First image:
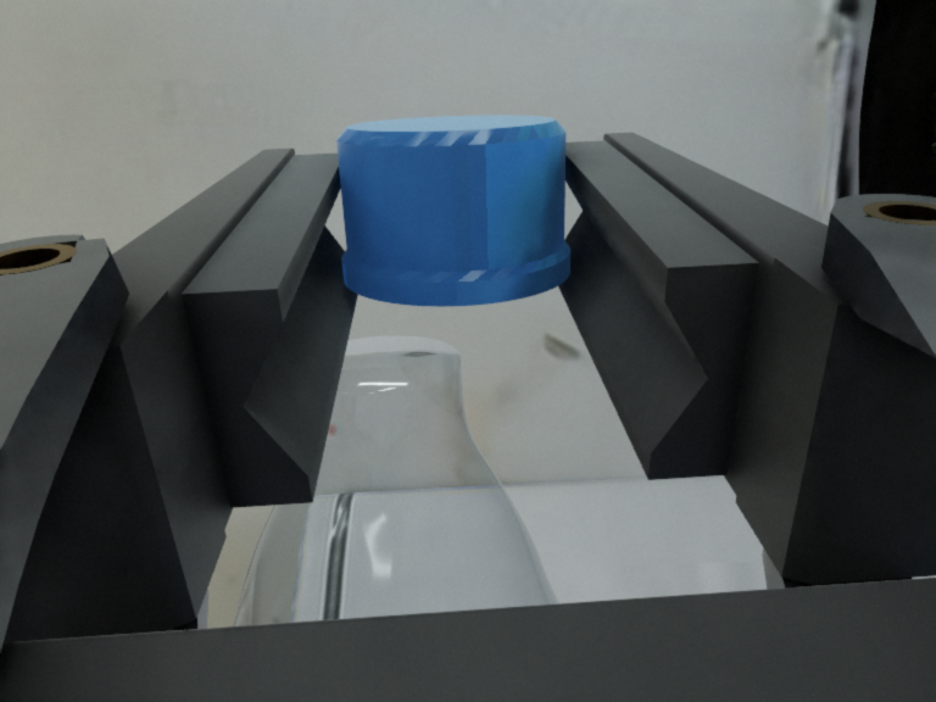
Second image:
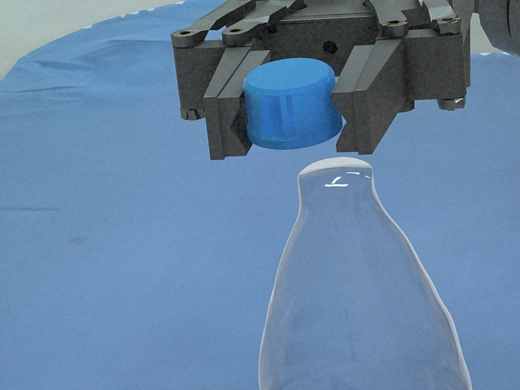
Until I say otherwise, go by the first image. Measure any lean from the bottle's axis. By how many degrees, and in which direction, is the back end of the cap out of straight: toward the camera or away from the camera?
3.2°, toward the camera
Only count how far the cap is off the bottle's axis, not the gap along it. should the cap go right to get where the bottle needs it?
no
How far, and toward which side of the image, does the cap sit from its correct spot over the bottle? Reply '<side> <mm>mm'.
right 13mm
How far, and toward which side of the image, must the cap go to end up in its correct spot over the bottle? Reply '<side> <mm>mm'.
left 13mm
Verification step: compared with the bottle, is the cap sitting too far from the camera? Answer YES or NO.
NO
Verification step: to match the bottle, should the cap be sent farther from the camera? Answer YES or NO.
YES
